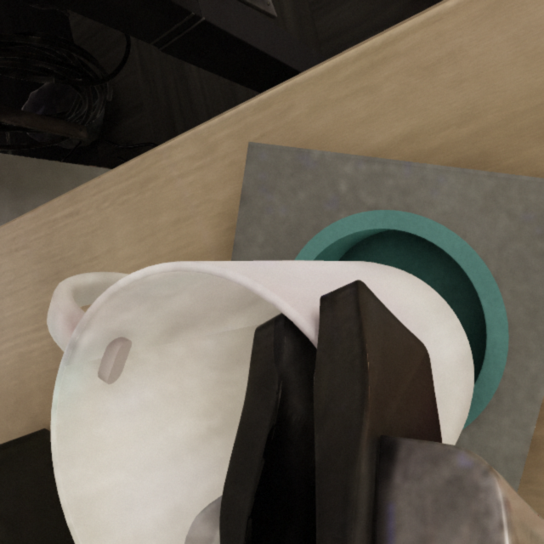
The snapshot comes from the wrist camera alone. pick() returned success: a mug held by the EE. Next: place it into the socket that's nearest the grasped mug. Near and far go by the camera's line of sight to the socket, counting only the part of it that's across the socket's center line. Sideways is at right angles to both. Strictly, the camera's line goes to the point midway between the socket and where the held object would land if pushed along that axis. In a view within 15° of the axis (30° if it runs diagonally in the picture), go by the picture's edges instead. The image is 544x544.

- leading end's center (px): x=366, y=366
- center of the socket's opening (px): x=377, y=331
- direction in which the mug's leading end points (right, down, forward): [0.53, -0.07, 0.85]
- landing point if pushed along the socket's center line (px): x=382, y=356
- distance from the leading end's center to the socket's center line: 8.3 mm
